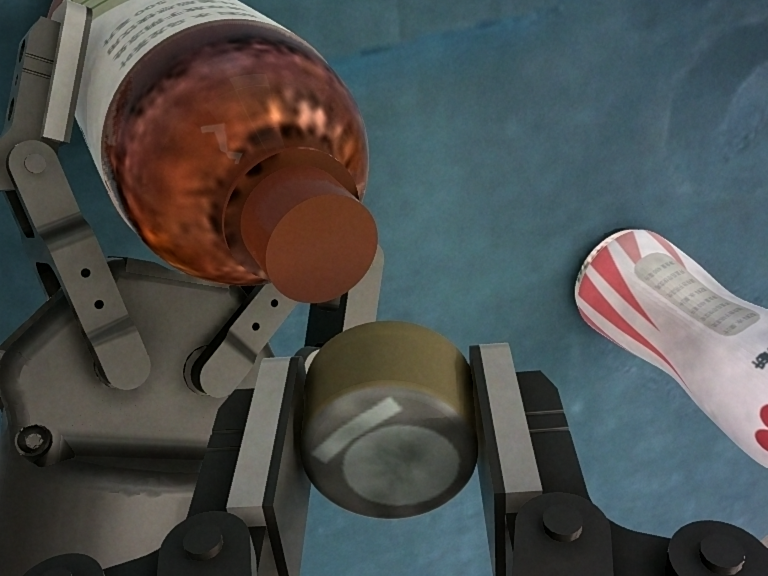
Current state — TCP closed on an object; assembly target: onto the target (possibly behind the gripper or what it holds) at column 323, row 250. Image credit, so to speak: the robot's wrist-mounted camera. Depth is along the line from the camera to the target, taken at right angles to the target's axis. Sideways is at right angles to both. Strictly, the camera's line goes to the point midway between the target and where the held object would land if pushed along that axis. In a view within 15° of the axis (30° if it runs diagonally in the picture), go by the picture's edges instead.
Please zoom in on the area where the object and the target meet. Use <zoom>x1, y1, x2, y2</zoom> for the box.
<zoom>120, 80, 590, 550</zoom>
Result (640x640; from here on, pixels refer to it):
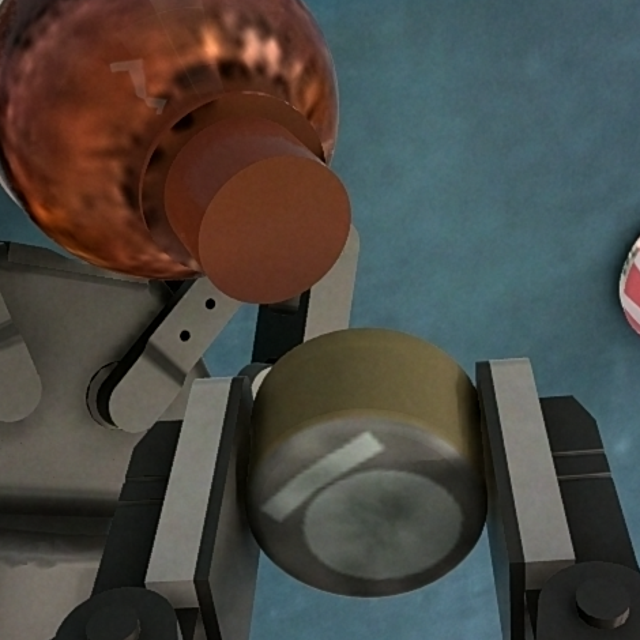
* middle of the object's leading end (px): (367, 423)
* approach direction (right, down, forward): [-0.44, -0.47, 0.77]
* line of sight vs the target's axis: 35°
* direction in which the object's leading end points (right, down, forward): [0.02, -0.50, 0.86]
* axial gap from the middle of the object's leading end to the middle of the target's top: 34.2 mm
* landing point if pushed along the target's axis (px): (270, 300)
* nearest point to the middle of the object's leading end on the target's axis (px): (378, 348)
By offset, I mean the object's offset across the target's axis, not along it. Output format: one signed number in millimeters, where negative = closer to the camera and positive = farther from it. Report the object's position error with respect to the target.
9.3
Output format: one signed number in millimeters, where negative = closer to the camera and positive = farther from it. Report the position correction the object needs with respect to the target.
-9.3
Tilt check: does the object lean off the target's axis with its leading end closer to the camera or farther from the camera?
farther
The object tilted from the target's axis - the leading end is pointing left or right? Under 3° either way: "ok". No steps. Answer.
right
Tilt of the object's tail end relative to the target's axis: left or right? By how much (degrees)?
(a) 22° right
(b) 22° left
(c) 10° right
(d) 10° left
b
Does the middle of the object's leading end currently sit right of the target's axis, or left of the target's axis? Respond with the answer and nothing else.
left
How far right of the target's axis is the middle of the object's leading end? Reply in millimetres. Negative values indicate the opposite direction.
-7.4
